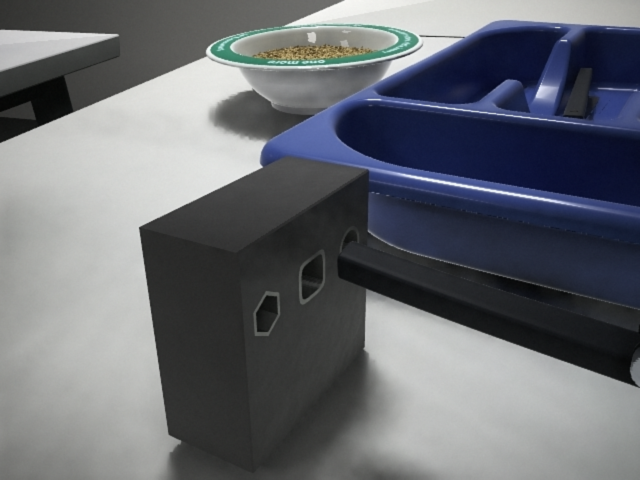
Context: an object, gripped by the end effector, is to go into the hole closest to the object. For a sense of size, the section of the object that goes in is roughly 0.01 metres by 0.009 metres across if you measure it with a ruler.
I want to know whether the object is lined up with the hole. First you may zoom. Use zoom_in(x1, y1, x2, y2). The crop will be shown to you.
zoom_in(250, 140, 450, 340)
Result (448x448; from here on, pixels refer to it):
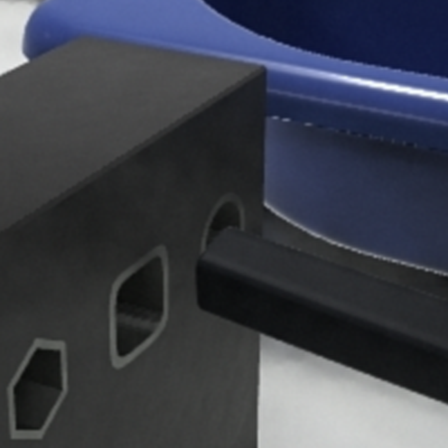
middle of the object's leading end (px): [210, 267]
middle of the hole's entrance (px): [140, 306]
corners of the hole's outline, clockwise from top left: [114, 287], [163, 250], [163, 324], [116, 365]
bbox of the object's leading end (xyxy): [191, 219, 228, 315]
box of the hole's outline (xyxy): [114, 250, 163, 365]
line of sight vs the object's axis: 68.3°
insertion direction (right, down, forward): [-0.87, -0.20, 0.46]
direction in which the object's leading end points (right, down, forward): [-0.87, -0.27, 0.41]
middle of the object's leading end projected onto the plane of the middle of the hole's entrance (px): [157, 254]

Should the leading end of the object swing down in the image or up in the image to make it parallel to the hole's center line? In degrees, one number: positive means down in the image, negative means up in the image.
3.8

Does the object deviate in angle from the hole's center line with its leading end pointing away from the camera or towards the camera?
towards
